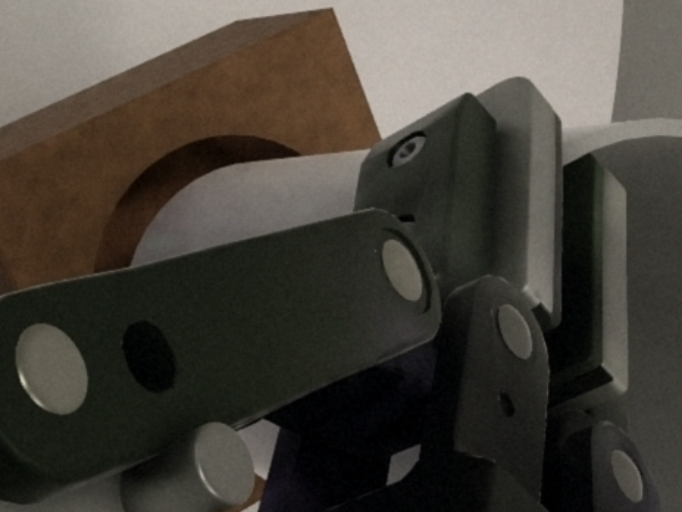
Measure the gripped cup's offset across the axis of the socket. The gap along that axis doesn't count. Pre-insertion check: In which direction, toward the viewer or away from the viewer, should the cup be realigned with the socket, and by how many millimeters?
Away from the viewer, 3.7 mm
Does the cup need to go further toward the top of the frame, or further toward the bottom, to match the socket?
Further toward the top
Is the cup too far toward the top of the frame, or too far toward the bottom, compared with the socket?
Too far toward the bottom
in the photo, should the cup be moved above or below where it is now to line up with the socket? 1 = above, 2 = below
1
